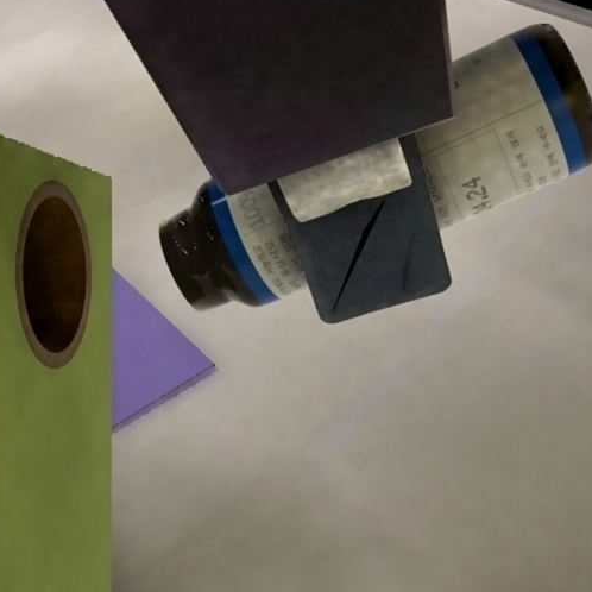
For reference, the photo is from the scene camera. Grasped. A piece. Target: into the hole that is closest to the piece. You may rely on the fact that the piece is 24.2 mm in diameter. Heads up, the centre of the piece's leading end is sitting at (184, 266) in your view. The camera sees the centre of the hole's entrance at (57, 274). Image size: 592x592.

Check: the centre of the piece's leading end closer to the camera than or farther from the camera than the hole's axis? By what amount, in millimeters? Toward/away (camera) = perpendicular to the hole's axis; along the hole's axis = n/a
farther, 1.1 mm
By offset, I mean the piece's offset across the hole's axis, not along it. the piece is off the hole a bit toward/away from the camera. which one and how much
away, 1.1 mm
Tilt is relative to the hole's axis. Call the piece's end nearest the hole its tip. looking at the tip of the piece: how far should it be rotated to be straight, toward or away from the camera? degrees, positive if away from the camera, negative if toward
-2.1°
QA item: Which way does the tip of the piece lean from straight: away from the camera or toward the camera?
The tip leans 2.1° away from the camera.
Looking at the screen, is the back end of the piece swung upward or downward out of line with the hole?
upward
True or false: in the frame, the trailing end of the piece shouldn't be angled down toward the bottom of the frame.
False
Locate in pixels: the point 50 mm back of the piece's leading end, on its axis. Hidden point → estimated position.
(453, 144)
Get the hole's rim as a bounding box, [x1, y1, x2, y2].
[22, 196, 86, 352]
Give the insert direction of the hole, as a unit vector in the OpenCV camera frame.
[-0.96, 0.00, 0.26]
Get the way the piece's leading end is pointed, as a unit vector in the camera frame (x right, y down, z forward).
[-0.88, 0.38, 0.29]
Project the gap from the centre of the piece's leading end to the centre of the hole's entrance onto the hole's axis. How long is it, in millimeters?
23.9 mm
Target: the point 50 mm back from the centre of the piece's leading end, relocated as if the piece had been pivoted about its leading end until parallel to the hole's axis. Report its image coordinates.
(478, 262)
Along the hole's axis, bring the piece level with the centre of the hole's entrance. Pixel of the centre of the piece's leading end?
(59, 267)
